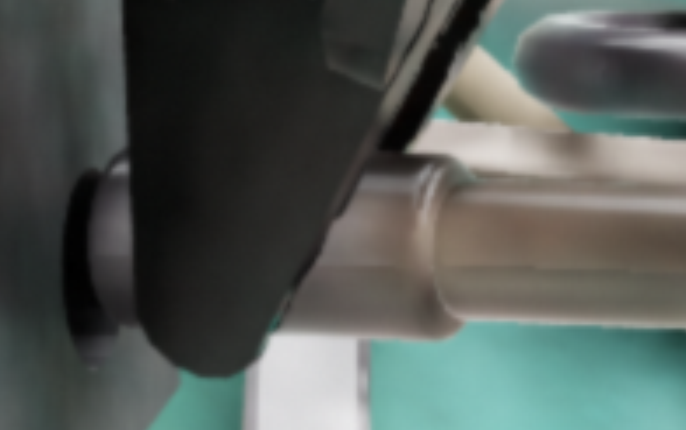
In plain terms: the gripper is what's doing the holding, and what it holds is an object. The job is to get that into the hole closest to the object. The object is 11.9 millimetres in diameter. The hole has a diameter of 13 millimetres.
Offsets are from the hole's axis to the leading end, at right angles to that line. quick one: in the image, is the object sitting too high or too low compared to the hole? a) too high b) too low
a
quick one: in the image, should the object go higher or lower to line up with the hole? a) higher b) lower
b
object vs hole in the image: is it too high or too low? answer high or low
high
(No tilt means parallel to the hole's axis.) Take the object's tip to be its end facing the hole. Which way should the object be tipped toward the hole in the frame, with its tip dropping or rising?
dropping
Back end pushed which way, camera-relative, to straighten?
Away from the camera.
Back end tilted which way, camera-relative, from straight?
Toward the camera.
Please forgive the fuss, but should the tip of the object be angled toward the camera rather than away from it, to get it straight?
Yes
